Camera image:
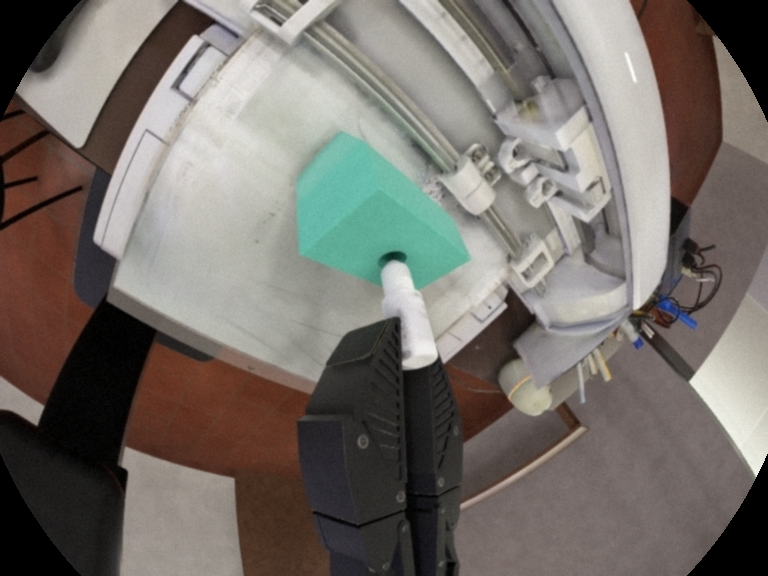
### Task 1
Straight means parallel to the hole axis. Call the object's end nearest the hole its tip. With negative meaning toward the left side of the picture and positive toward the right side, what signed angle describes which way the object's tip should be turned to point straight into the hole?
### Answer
-2°

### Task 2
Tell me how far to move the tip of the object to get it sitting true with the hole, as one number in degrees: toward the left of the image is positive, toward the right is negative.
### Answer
2°

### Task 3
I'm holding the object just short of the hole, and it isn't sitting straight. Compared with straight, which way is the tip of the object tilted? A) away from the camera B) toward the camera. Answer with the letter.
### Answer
A

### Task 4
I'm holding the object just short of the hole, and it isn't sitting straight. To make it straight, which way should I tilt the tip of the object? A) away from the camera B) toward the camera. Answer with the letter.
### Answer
B
